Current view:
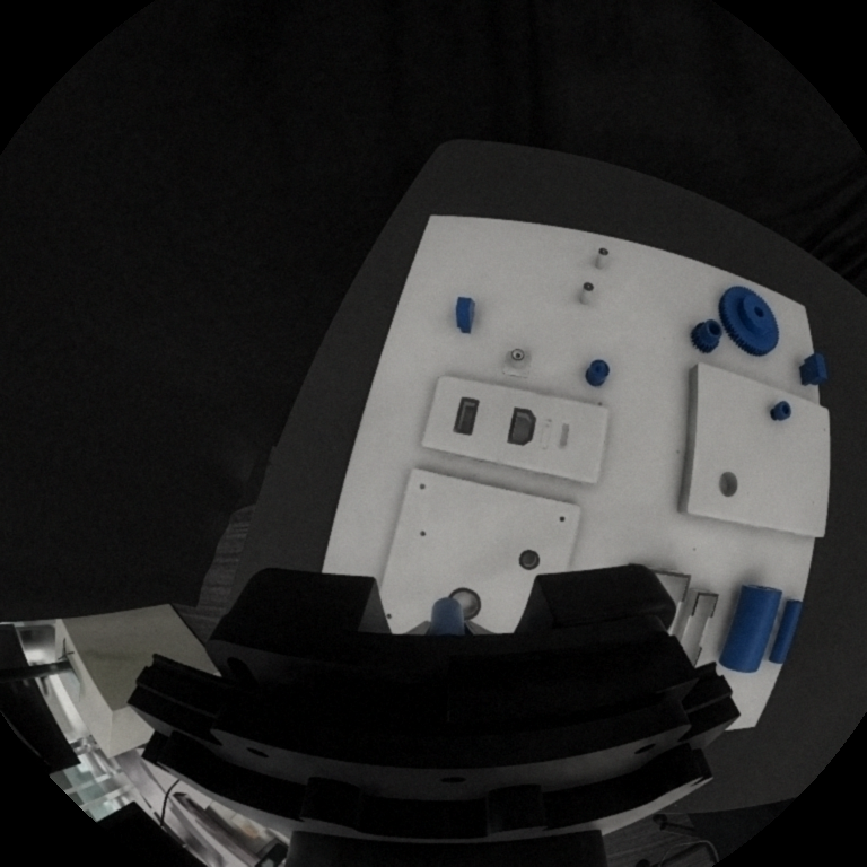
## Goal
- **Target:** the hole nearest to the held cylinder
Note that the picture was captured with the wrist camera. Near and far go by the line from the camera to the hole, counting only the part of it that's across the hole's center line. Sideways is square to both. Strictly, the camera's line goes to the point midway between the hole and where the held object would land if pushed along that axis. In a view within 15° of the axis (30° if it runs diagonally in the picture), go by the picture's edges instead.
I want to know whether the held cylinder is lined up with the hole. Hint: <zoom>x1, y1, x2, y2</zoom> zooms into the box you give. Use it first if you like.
<zoom>390, 550, 510, 670</zoom>
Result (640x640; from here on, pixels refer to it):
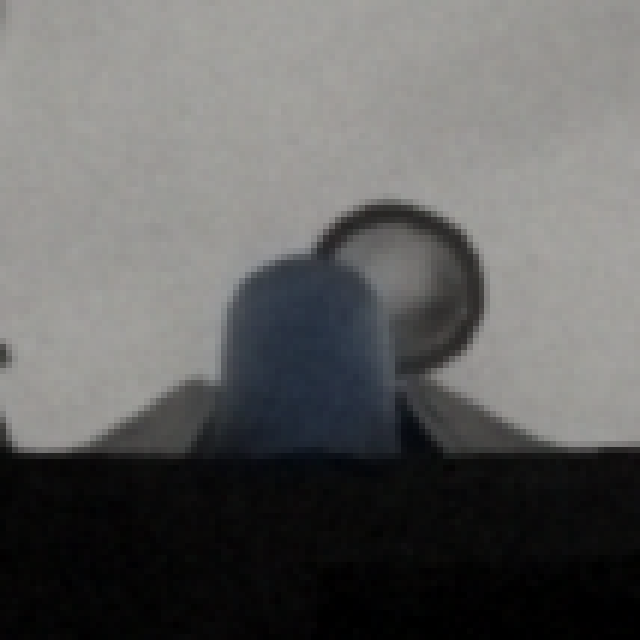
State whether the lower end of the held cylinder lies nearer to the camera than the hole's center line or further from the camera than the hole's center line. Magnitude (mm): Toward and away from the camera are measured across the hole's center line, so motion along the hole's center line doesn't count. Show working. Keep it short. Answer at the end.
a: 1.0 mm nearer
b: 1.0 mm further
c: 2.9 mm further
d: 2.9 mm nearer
Leading end at (305, 327), hole at (394, 293)
Gap along the axis ≈ 35.9 mm
Pushed straight in, it lands at (355, 247)
Its miss has a component of 23.6 px nearer to the camera
Scale that way ≈ 8.04 px/mm
Offset = 23.6 / 8.04 = 2.9 mm
Final answer: d
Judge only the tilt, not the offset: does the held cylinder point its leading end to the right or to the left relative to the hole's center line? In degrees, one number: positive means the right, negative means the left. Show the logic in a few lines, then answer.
Leading end at (305, 327)
30 mm back along its center line: (308, 443)
If it were straight, that would be at (246, 419)
The difference has a component of 65.5 px to the right
At about 11.73 px/mm, that's 65.5 / 11.73 = 5.6 mm
Its back end leans asin(5.6 / 30) = 11° that way, so its leading end points to the left
Final answer: -11
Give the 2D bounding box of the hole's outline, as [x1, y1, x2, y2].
[322, 224, 466, 360]
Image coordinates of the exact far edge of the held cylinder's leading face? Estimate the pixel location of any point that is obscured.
(269, 392)
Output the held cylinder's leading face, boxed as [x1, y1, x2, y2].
[224, 252, 386, 400]
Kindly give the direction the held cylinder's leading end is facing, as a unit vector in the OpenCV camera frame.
[0.03, 0.15, 0.99]
